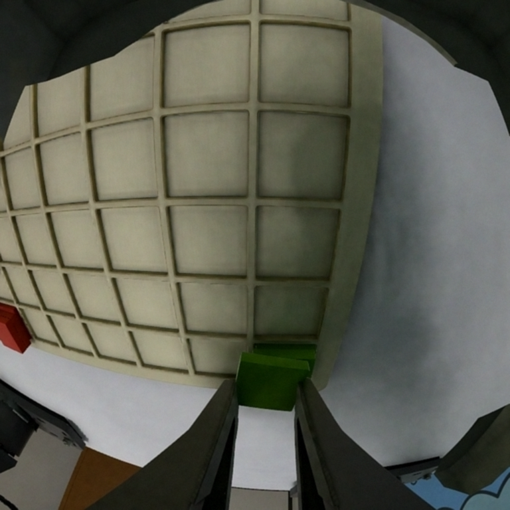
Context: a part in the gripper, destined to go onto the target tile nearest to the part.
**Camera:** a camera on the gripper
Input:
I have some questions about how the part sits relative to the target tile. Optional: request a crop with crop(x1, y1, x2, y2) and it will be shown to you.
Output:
crop(170, 270, 330, 430)
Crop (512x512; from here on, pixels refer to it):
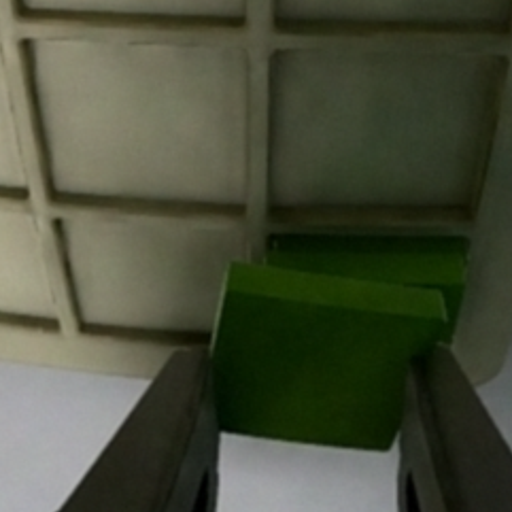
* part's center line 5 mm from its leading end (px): (314, 379)

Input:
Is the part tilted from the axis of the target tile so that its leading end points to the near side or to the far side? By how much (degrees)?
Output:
9° to the far side

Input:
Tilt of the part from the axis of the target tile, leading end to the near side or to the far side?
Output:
far side
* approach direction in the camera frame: [0.05, -0.44, 0.89]

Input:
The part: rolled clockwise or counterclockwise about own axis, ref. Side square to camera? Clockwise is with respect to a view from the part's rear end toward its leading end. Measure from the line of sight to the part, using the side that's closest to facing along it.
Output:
clockwise

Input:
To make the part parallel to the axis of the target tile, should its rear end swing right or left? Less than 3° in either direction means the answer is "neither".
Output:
neither
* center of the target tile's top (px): (358, 344)
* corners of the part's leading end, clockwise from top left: (228, 258), (442, 289), (386, 423), (199, 398)
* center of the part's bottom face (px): (314, 350)

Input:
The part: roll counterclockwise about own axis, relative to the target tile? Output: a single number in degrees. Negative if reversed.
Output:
-10

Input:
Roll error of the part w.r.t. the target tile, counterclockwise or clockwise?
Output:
clockwise

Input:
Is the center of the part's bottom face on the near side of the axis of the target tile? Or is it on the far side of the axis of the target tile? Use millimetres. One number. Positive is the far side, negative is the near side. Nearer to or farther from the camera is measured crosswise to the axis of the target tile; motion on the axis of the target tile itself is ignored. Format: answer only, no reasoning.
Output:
-6.0
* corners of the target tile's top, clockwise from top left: (261, 281), (468, 283), (440, 394), (262, 392)
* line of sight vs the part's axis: 45°
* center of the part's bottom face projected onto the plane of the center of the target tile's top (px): (315, 317)
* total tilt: 9°
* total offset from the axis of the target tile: 8.2 mm
